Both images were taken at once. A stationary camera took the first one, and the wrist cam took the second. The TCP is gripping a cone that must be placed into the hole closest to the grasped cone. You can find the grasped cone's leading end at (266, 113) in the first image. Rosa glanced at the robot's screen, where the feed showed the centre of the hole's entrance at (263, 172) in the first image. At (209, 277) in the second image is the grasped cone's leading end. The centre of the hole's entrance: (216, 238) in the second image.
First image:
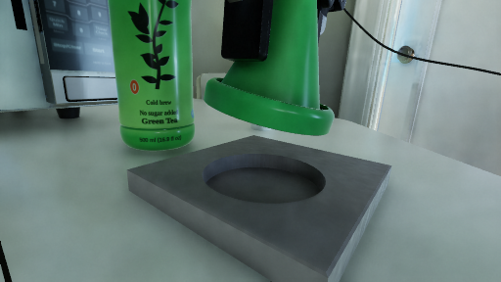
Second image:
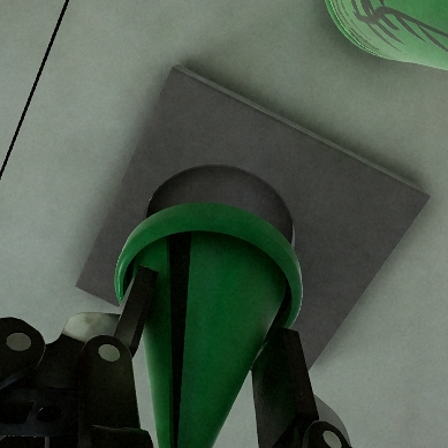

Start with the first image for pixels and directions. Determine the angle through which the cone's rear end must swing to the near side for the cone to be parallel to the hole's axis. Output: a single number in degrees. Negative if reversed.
-2

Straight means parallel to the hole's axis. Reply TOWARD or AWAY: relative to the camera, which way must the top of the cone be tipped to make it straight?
AWAY

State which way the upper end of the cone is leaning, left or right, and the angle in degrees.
Right, 12 degrees

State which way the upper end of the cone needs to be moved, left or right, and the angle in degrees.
Left, 12 degrees

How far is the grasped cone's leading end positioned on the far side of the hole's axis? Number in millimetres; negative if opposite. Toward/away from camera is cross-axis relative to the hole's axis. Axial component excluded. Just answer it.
0
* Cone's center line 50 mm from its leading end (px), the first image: (292, 15)
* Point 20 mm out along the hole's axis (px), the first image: (265, 139)
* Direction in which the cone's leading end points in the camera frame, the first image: [-0.24, 0.92, 0.29]
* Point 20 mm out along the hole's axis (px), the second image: (212, 259)
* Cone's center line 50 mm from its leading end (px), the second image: (191, 395)
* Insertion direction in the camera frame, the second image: [0.10, -0.30, 0.95]
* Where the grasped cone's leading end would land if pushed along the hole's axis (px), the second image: (217, 238)
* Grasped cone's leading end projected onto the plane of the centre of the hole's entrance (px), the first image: (262, 172)

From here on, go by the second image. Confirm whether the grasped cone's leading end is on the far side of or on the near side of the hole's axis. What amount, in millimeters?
0 mm
